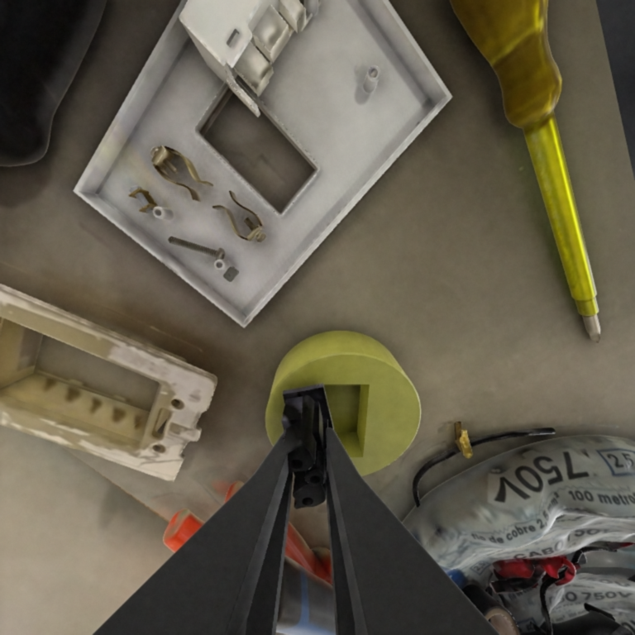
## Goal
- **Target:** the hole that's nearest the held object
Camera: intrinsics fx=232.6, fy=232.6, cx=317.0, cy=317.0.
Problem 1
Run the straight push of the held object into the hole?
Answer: Not yet. Roll the held object 12 deg clockwise, as seen from its tail end. Shift the held object 14.8 mm right and 3.4 mm farther from the camera. Then guide it straight in.
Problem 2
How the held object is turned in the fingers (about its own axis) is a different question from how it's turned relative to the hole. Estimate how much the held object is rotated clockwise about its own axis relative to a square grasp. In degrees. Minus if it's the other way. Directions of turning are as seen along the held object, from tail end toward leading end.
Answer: -12
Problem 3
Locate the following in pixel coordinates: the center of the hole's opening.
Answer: (343, 423)
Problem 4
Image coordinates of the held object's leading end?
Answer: (312, 422)
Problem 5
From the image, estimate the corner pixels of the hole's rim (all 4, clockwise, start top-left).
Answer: (321, 384), (370, 384), (362, 457), (320, 457)
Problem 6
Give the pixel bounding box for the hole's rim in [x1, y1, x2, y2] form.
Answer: [320, 384, 370, 457]
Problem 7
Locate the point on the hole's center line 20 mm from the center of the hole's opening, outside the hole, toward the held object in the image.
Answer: (350, 461)
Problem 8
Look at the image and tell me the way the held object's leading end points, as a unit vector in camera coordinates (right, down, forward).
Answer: [-0.03, -0.33, 0.94]
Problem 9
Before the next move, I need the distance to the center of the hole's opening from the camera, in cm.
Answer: 12.2 cm
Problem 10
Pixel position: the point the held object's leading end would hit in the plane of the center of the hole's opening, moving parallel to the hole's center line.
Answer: (312, 420)
